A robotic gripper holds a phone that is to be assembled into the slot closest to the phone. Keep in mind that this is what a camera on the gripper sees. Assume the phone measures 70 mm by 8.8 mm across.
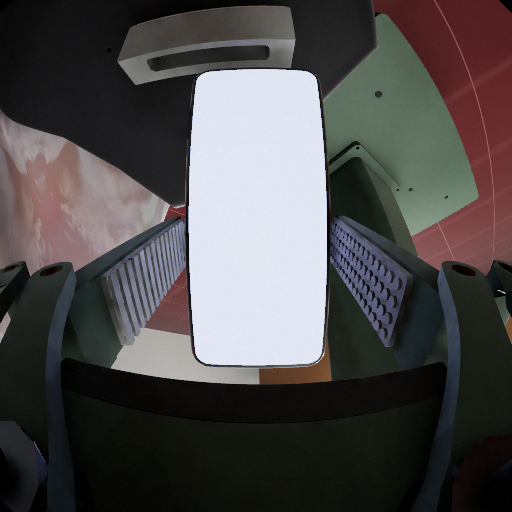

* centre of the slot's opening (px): x=206, y=56
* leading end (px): x=256, y=70
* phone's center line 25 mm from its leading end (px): x=256, y=104
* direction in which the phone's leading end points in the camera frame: [-0.01, -1.00, -0.07]
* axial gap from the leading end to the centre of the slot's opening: 14.8 mm
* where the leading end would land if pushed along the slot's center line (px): x=256, y=53
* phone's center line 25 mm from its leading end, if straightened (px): x=256, y=103
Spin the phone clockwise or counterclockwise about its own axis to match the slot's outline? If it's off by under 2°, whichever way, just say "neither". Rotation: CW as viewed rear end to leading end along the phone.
neither
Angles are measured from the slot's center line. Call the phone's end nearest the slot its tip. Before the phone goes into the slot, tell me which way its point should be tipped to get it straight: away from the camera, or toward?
Away
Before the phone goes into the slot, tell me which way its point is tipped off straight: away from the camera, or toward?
Toward
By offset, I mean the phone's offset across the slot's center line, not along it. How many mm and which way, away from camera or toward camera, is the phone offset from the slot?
3.7 mm toward the camera.
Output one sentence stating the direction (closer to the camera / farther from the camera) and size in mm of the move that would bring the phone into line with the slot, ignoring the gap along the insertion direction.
Move it 3.7 mm farther from the camera.
